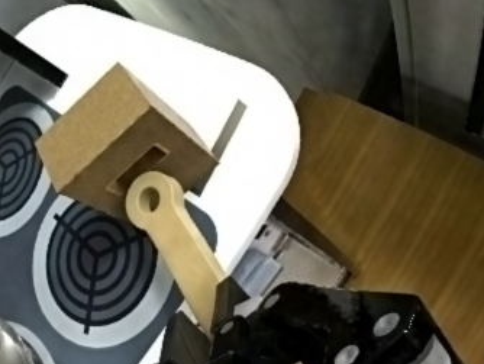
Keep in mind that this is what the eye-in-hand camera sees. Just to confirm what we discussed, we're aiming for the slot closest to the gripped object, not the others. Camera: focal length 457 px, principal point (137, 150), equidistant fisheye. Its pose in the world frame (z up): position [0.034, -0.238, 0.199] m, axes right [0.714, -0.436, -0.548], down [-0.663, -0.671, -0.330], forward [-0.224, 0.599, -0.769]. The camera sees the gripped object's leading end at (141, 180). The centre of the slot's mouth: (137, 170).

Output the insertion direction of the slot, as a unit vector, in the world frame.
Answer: [0.00, 1.00, 0.00]

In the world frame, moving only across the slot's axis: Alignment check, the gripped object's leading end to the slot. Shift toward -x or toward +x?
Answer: +x

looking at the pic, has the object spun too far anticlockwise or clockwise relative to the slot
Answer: anticlockwise

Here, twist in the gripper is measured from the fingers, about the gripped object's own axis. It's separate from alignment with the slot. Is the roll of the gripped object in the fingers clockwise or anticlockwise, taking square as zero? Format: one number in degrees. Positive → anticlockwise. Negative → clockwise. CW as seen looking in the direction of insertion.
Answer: 4

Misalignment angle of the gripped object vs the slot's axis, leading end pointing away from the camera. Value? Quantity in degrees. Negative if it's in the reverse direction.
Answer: 1

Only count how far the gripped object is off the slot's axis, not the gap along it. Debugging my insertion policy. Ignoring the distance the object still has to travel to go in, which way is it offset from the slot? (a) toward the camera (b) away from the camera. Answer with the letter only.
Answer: b

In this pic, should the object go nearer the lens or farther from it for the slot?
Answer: Nearer
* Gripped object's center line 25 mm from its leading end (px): (163, 217)
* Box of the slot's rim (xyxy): [107, 144, 167, 193]
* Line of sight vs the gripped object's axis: 55°
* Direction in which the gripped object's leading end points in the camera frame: [-0.42, -0.67, 0.62]
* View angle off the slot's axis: 55°
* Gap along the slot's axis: 2 mm
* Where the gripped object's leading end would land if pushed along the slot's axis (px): (139, 178)
